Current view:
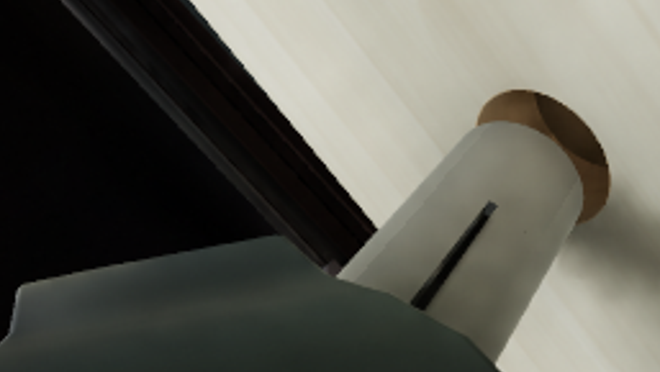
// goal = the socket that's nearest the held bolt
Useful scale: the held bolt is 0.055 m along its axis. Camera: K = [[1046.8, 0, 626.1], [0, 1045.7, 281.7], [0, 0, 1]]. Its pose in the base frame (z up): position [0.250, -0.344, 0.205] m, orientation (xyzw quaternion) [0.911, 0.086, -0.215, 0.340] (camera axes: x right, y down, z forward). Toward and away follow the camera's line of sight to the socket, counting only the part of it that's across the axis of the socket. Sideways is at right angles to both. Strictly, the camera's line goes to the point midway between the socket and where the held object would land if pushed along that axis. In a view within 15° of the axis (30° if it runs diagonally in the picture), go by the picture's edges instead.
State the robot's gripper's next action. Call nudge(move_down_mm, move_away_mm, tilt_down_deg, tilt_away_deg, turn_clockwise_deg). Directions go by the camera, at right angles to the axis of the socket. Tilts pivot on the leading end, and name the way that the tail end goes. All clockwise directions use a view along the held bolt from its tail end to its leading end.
nudge(0.1, -2.0, -6, 6, 0)

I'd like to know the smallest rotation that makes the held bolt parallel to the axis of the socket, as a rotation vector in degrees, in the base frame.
[1, -8, 0]

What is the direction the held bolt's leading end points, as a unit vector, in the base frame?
[-0.14, -0.01, -0.99]

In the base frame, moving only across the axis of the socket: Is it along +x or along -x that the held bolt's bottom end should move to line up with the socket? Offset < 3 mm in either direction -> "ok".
ok

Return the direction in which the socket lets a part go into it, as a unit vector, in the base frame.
[0.00, 0.00, -1.00]

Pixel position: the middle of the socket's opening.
(541, 160)

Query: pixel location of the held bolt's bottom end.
(519, 180)

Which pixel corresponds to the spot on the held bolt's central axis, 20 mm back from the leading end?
(431, 301)

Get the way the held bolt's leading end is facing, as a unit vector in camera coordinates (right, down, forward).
[0.32, -0.61, 0.72]

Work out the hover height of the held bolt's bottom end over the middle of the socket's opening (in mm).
2.4 mm

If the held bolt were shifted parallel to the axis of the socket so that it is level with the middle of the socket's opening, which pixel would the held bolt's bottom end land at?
(531, 169)
